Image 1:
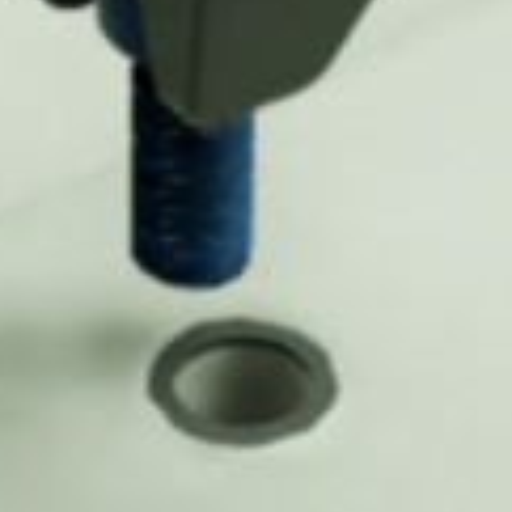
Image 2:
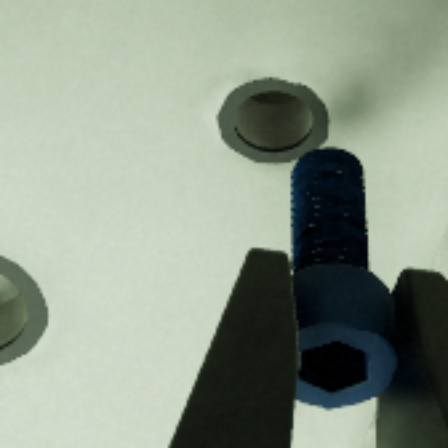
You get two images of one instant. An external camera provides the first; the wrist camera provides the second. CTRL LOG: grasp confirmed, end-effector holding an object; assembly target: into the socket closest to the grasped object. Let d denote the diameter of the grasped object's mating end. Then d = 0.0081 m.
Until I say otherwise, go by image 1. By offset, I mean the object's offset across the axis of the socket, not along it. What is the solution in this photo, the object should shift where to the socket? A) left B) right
B
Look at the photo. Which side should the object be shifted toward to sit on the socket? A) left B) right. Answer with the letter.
B
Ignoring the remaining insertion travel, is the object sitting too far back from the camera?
Yes.
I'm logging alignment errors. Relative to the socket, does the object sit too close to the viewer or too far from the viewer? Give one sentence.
It sits too far from the viewer.
